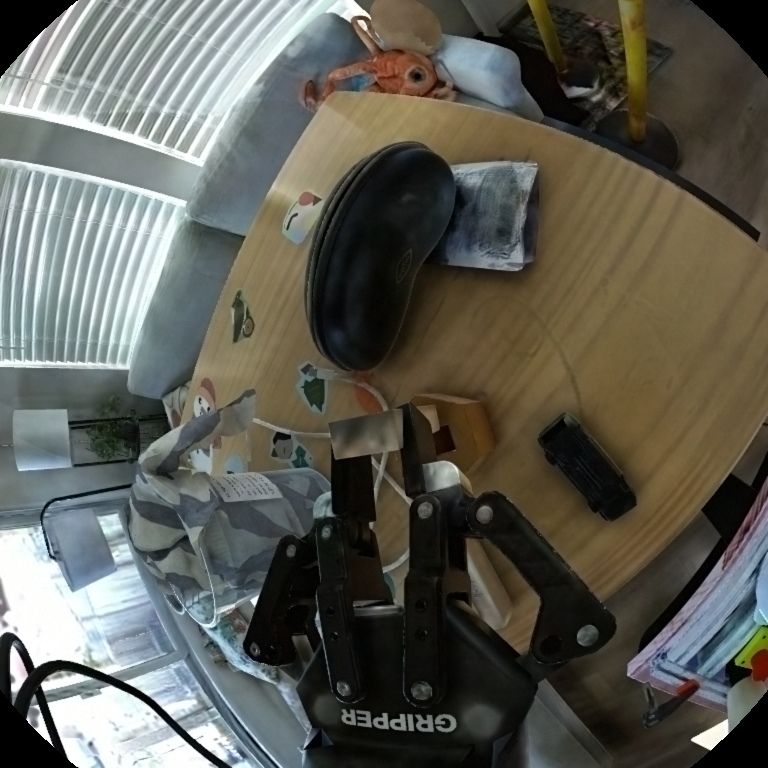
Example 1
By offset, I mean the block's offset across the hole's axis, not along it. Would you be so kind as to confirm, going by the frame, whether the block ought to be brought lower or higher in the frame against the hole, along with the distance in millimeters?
Lower, 14.7 mm
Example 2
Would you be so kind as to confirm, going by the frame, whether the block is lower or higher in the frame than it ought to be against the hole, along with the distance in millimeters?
Higher, 14.7 mm
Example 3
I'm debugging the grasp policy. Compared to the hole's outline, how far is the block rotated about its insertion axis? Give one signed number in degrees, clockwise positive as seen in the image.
8°
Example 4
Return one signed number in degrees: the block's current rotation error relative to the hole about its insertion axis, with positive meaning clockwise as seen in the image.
8
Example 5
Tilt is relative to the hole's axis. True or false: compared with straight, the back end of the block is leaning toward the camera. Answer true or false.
true
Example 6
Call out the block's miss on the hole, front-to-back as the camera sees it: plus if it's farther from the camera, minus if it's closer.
+2.4 mm
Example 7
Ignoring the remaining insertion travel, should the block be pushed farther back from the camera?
No.
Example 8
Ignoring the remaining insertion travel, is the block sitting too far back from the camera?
Yes.
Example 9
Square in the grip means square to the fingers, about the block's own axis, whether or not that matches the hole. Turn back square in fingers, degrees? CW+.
-8°
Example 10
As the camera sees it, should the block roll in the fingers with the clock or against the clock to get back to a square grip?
against the clock
